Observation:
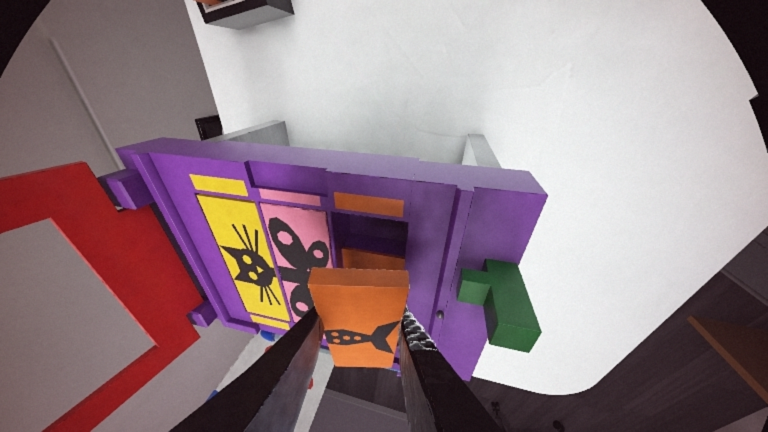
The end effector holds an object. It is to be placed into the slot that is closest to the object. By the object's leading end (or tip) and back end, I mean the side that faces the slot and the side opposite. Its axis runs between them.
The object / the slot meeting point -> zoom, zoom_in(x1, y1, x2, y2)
zoom_in(190, 132, 490, 432)
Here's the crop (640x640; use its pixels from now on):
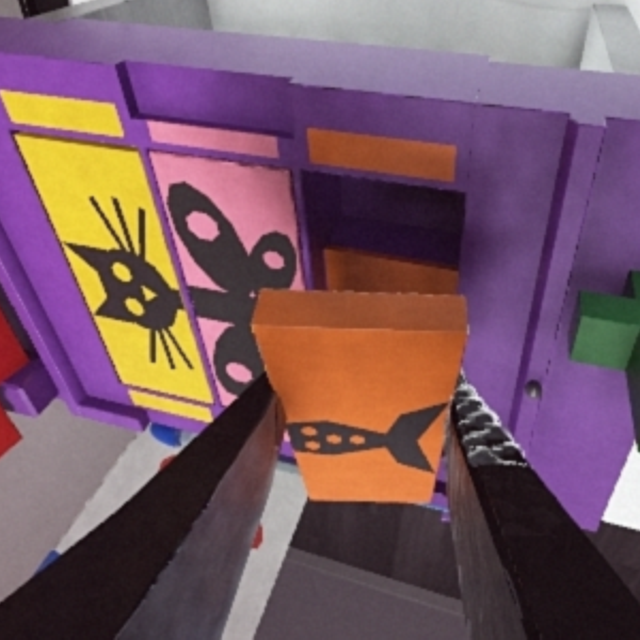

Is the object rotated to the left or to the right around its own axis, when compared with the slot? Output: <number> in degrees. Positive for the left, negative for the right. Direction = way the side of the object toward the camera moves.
-3

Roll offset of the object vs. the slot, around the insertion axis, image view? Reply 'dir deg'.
cw 3

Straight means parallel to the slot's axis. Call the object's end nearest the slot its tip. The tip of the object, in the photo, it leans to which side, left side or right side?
left

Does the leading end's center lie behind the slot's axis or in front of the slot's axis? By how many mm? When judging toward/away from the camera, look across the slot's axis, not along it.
2.6 mm behind

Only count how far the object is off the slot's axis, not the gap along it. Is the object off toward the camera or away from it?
away

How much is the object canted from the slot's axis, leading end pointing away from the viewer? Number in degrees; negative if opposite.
-9

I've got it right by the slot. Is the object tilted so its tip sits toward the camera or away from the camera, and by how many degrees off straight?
Tip toward the camera, 9°

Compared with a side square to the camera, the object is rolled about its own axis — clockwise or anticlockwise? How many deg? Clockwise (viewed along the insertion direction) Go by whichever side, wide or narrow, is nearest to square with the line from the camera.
3 degrees anticlockwise

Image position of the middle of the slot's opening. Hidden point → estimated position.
(383, 338)

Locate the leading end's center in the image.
(368, 407)

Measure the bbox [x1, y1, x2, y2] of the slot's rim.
[298, 168, 467, 460]

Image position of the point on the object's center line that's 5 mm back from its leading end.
(367, 430)

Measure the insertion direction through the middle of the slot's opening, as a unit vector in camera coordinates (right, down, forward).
[0.22, -0.51, 0.83]

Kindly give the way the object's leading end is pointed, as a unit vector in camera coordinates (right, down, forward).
[0.01, -0.69, 0.73]

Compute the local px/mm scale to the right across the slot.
4.0

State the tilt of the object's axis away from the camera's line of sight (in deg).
68

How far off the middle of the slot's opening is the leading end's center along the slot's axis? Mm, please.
17.1 mm

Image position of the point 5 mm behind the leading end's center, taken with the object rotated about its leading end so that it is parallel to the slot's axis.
(362, 427)

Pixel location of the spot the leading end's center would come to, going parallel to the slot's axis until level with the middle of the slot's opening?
(388, 348)
